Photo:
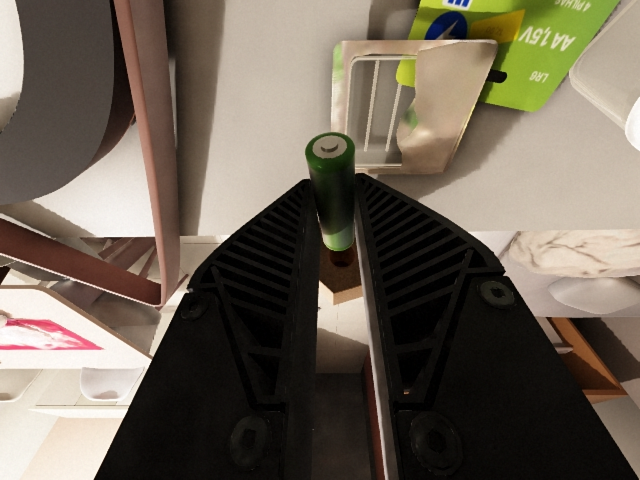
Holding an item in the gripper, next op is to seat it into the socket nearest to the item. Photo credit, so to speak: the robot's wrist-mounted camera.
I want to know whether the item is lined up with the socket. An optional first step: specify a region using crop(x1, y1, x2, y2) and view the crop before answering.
crop(250, 150, 430, 330)
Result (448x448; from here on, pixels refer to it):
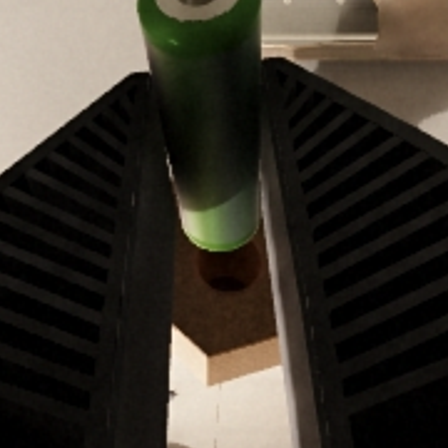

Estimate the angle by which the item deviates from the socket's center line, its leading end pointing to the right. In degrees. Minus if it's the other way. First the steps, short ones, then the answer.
Leading end at [220, 219]
30 mm back along its center line: [209, 108]
If it were straight, that would be at [224, 122]
The difference has a component of 16.2 px to the left
At about 7.33 px/mm, that's 16.2 / 7.33 = 2.2 mm
Its rear end leans asin(2.2 / 30) = 4° that way, so its leading end points to the right
=> 4

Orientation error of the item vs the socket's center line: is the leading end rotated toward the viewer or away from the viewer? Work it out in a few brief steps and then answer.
If it were straight, the item would be seen about 26° from end-on
It's seen about 31° from end-on
Its rear end leans 31 - 26 = 5° away from the viewer, so its leading end points toward the viewer
=> Toward

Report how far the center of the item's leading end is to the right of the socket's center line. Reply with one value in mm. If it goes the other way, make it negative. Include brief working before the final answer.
Leading end at [220, 219], socket at [228, 261]
Gap along the axis ≈ 33.7 mm
Pushed straight in, it lands at [218, 282]
Its miss has a component of 9.1 px to the left
Scale that way ≈ 4.26 px/mm
Offset = 9.1 / 4.26 = 2.1 mm
=> -2.1

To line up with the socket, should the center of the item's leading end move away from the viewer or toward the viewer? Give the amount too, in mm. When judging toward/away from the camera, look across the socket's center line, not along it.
Away, 5.5 mm

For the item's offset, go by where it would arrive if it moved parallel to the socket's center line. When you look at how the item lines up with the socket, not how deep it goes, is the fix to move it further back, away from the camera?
Yes

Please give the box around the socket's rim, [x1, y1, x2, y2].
[196, 232, 261, 291]

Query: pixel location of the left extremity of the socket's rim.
[196, 259]

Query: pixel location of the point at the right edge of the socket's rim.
[261, 263]

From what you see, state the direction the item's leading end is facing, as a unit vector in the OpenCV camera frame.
[0.12, 0.51, 0.85]

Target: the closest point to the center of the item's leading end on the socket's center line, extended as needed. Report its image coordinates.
[234, 193]
